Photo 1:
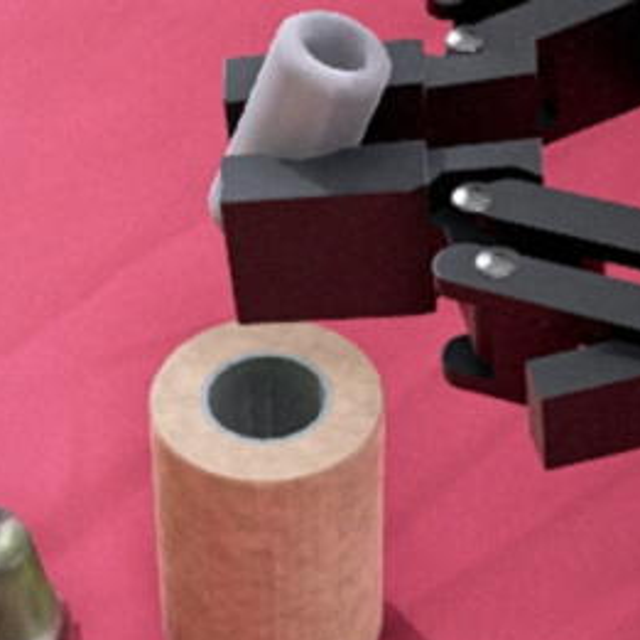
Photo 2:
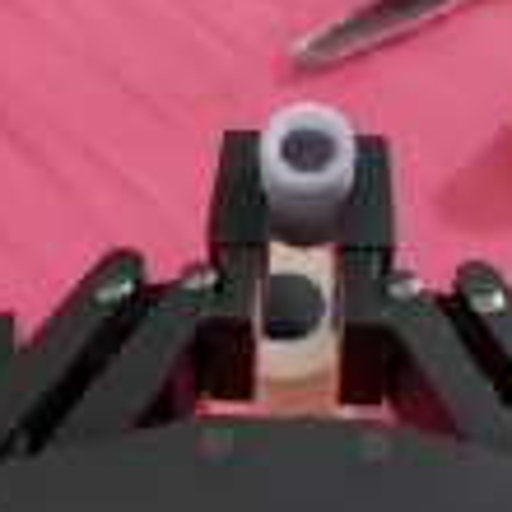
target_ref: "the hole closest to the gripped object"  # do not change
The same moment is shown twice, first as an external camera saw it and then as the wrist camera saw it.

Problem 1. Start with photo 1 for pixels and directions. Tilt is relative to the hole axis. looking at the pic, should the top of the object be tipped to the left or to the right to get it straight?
left

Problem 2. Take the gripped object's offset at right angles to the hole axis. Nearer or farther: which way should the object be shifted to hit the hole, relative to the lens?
Nearer

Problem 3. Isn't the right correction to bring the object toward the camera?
Yes
